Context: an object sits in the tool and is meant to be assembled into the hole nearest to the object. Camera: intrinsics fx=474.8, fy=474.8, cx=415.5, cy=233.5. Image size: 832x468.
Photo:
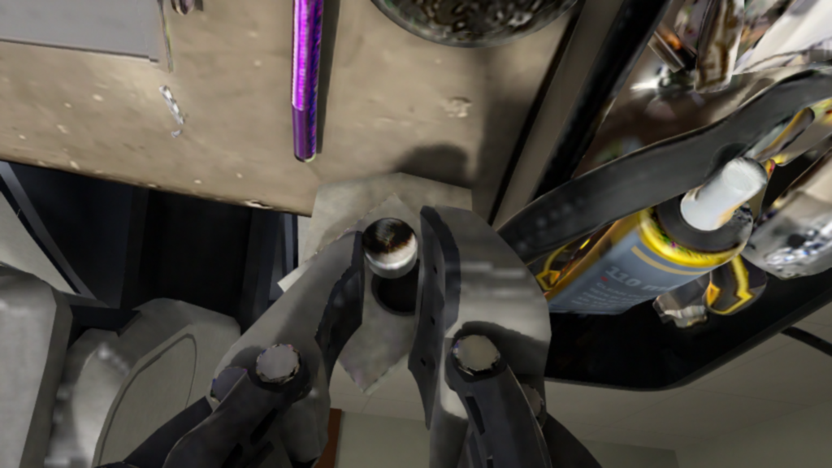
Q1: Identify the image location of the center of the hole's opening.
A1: (404, 285)
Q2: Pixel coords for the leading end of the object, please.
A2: (391, 255)
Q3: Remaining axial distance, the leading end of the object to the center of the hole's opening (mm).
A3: Can't tell exactly from nearly end-on: about 12 to 28 mm. A side view would settle it.
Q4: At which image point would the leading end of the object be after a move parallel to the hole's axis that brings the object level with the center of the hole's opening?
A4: (394, 271)
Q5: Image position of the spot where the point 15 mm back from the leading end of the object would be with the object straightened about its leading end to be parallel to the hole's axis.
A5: (388, 238)
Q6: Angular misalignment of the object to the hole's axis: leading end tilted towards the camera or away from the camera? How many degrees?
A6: away, 4 degrees
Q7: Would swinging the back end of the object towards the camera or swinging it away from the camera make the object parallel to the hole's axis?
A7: away
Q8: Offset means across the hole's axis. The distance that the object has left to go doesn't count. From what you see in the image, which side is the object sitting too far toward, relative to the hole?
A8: The left
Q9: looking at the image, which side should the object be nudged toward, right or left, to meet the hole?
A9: right
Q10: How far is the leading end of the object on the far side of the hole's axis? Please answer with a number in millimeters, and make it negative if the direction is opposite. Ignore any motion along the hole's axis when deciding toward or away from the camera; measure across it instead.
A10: 5
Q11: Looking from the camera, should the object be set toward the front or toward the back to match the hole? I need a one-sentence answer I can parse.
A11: It should be set toward the front.
